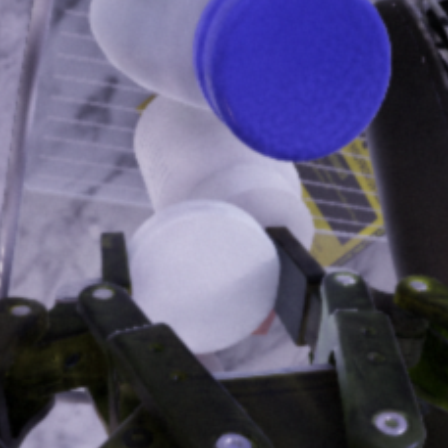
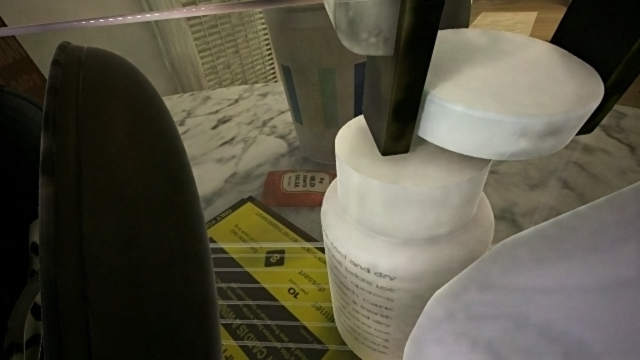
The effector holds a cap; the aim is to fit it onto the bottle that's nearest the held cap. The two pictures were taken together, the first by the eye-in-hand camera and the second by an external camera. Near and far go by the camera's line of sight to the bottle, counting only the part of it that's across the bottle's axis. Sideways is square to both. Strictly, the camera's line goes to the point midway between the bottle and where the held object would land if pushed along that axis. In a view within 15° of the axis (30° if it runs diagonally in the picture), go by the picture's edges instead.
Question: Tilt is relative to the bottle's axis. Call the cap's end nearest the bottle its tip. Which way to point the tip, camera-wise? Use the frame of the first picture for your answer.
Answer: Toward the camera.
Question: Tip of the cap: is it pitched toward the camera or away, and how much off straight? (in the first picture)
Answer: Away, 9.6°
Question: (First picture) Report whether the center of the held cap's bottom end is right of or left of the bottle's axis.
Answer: left
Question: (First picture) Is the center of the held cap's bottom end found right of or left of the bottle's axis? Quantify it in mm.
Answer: 19.7 mm left
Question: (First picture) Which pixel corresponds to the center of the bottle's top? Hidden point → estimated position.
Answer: (255, 245)
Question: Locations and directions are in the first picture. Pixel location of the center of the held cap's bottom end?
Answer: (197, 271)
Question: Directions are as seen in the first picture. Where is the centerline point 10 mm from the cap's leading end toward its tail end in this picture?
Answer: (203, 286)
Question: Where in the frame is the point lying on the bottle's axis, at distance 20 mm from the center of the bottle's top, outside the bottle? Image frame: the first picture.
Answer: (276, 282)
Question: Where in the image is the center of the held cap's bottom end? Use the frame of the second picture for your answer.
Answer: (475, 103)
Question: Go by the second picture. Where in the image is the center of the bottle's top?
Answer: (409, 138)
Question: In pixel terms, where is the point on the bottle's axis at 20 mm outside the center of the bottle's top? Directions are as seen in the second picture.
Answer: (417, 63)
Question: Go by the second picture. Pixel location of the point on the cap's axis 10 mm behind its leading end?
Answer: (489, 68)
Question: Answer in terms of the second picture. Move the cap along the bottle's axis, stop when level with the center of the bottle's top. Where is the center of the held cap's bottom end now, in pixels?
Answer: (471, 120)
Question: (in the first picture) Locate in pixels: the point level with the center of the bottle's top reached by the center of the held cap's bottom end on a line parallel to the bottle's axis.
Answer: (193, 261)
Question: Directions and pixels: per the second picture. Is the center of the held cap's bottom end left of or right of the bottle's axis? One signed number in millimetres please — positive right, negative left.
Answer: 15.0
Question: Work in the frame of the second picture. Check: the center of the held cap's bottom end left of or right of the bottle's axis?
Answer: right
